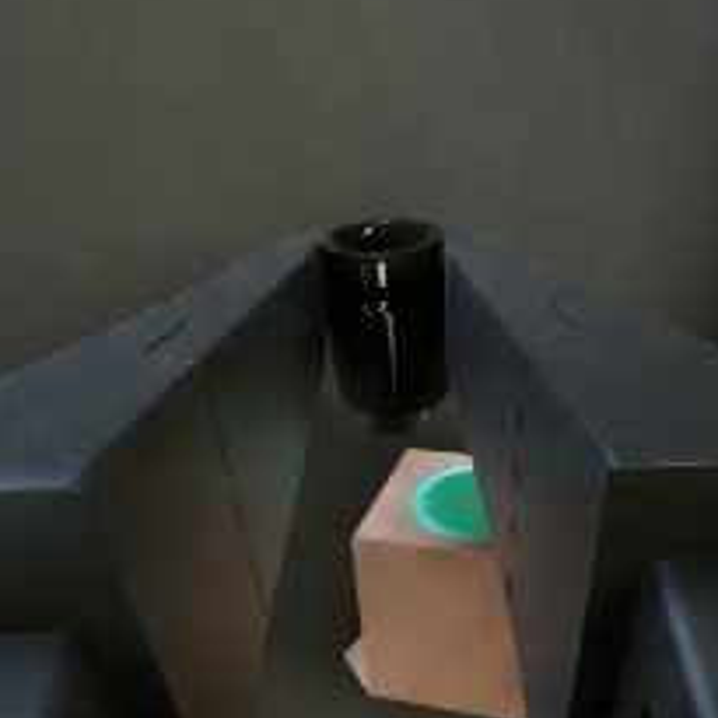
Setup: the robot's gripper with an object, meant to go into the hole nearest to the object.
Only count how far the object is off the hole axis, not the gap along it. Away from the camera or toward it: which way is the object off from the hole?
toward
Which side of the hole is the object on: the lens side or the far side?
the lens side
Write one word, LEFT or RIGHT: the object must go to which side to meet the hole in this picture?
RIGHT
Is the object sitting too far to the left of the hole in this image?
Yes
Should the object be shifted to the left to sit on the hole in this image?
No
